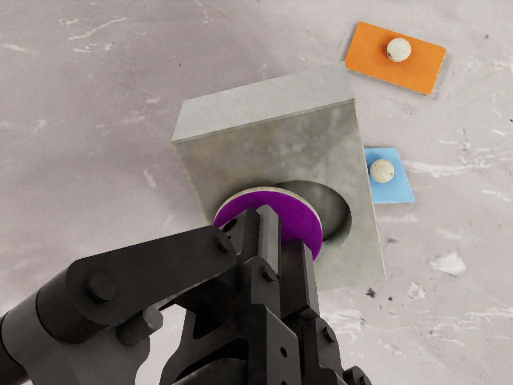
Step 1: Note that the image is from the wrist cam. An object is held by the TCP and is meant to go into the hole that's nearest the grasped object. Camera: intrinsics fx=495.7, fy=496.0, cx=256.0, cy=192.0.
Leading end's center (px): [267, 232]
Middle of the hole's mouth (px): [296, 224]
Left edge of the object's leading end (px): [213, 232]
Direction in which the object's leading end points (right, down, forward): [0.08, -0.52, 0.85]
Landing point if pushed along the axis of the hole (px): [267, 224]

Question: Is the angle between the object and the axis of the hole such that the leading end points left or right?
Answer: Right

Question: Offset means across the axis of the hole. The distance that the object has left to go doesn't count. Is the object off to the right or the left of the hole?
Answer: It's off to the left.

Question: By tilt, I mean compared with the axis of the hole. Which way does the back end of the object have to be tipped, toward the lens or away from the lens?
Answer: Away from the lens

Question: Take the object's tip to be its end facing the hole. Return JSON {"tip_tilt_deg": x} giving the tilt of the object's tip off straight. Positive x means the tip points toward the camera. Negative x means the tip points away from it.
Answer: {"tip_tilt_deg": -6}
